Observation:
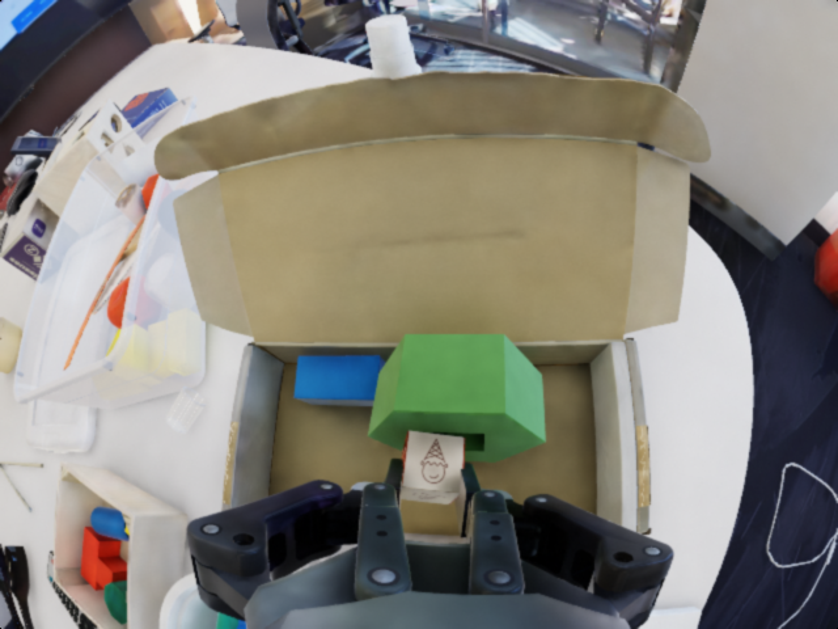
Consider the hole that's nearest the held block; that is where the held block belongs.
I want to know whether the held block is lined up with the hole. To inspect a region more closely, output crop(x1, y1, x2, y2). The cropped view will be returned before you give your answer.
crop(340, 390, 520, 570)
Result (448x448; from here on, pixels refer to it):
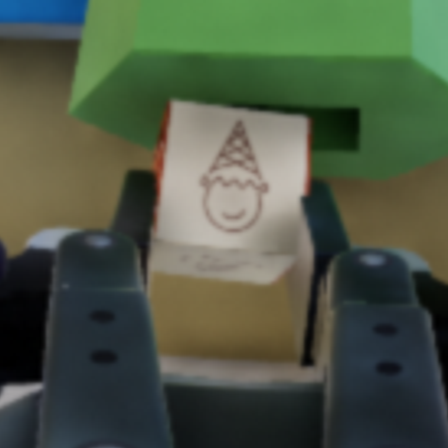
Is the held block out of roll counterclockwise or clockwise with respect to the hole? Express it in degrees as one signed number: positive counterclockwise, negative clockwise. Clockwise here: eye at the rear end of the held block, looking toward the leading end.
-15
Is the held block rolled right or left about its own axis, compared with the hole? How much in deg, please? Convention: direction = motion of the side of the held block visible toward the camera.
15° right
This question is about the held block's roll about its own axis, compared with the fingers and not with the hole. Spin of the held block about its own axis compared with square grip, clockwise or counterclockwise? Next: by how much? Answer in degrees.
5° clockwise
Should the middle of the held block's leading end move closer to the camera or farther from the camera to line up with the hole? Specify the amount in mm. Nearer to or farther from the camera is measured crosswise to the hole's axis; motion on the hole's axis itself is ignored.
Unclear from this view: somewhere between 3.0 mm closer and 7.0 mm farther. I'd look again from closer, or from another side.
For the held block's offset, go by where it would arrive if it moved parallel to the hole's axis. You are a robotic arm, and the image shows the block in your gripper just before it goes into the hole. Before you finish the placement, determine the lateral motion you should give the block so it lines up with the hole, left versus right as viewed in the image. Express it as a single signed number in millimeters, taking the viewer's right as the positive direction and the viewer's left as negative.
+11.3 mm
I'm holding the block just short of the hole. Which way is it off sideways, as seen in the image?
Left.
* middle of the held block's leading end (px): x=229, y=133
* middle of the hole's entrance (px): x=285, y=129
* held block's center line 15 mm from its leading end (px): x=223, y=203
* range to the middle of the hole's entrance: 18.7 cm
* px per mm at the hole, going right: 4.9
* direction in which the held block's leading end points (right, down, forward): [0.10, -0.75, 0.65]
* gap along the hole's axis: 2.4 mm
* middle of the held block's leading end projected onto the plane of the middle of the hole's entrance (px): x=230, y=122
